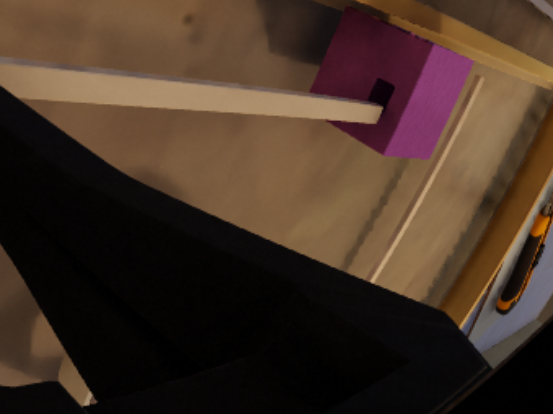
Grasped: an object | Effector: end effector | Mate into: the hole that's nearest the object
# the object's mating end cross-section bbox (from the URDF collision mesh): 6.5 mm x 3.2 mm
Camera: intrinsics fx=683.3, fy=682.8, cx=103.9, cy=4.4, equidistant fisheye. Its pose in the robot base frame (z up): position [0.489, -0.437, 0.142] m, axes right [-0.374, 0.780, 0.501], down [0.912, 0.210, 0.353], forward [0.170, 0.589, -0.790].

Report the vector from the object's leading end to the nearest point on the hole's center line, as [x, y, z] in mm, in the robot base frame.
[-4.2, 0.0, -3.6]
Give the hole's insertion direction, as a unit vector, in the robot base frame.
[0.00, 1.00, 0.00]
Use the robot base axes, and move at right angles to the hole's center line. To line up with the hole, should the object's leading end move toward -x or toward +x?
-x
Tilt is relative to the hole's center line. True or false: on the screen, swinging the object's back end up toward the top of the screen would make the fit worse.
False
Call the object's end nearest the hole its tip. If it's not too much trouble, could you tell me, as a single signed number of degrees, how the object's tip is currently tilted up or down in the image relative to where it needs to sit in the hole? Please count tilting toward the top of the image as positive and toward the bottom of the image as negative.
+3°
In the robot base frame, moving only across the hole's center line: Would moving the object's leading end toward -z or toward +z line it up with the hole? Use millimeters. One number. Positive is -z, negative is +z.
4
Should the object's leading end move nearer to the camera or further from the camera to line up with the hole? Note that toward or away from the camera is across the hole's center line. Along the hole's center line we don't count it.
further
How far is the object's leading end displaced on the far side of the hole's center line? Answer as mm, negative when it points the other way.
-2
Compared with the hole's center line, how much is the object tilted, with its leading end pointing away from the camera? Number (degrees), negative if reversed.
4
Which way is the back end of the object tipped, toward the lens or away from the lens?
Toward the lens
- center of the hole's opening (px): (379, 97)
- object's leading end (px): (375, 113)
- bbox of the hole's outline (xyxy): [363, 77, 395, 118]
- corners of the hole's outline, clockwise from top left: (377, 77), (395, 86), (381, 118), (363, 108)
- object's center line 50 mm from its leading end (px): (287, 109)
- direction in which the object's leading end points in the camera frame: [0.75, 0.15, 0.65]
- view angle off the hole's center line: 30°
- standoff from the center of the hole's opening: 4 mm
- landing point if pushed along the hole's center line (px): (382, 114)
